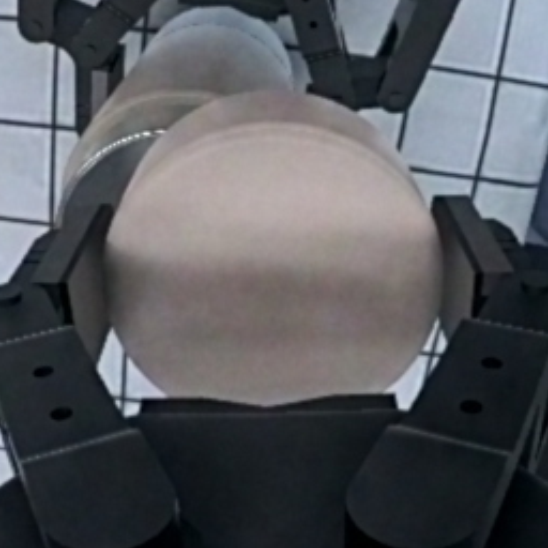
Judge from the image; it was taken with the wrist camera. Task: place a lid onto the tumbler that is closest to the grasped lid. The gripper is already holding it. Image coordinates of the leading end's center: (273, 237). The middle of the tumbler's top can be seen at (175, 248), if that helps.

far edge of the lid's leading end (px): (254, 363)
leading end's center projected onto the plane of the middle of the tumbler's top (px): (272, 219)
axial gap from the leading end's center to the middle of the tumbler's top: 9.5 mm
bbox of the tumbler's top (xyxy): [52, 128, 300, 353]
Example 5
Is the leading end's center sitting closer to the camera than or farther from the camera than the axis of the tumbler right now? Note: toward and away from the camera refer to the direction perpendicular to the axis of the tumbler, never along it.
closer
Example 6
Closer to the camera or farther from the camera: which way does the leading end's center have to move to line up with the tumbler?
farther
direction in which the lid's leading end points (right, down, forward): [0.00, -0.40, 0.92]
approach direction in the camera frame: [0.00, -0.40, 0.91]
